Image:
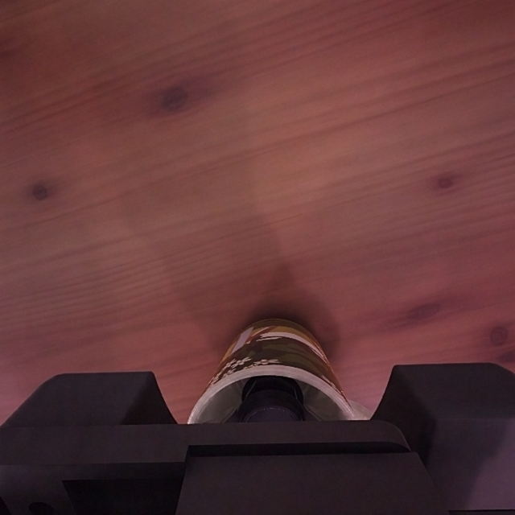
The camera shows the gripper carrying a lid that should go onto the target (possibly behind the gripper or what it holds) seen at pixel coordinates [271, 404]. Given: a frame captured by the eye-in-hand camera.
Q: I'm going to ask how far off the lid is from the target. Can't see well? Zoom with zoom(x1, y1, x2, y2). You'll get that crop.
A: zoom(230, 330, 350, 450)
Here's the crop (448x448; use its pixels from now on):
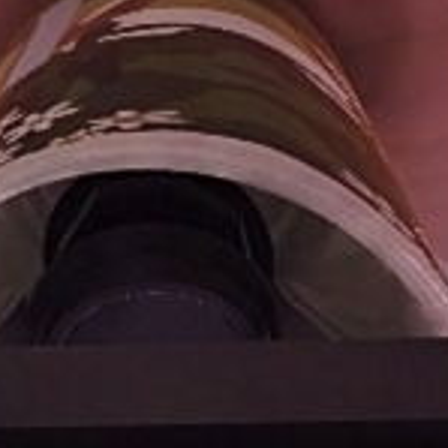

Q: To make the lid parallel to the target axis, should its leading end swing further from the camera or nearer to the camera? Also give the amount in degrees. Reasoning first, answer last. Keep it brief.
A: Leading end at (152, 328)
10 mm back along its center line: (154, 392)
If it were straight, that would be at (149, 382)
The difference has a component of 10.7 px further from the camera
At about 6.97 px/mm, that's 10.7 / 6.97 = 1.5 mm
Its back end leans asin(1.5 / 10) = 9° that way, so its leading end points nearer to the camera
Answer: further, 9°

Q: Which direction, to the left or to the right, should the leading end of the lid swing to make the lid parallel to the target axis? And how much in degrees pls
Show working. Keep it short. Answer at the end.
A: Leading end at (152, 328)
10 mm back along its center line: (154, 392)
If it were straight, that would be at (149, 382)
The difference has a component of 6.2 px to the right
At about 7.68 px/mm, that's 6.2 / 7.68 = 0.8 mm
Its back end leans asin(0.8 / 10) = 5° that way, so its leading end points to the left
Answer: right, 5°

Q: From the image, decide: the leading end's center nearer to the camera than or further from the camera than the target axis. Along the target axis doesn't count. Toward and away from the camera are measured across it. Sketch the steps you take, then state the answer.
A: Leading end at (152, 328), target at (155, 278)
Gap along the axis ≈ 9.1 mm
Pushed straight on, it lands at (154, 284)
Its miss has a component of 6.3 px further from the camera
Scale that way ≈ 6.19 px/mm
Offset = 6.3 / 6.19 = 1.0 mm
Answer: further

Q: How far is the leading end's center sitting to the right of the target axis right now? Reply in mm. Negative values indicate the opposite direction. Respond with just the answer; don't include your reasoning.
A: -0.2

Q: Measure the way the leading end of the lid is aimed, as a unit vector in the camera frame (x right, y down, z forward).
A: [0.01, -0.27, 0.96]
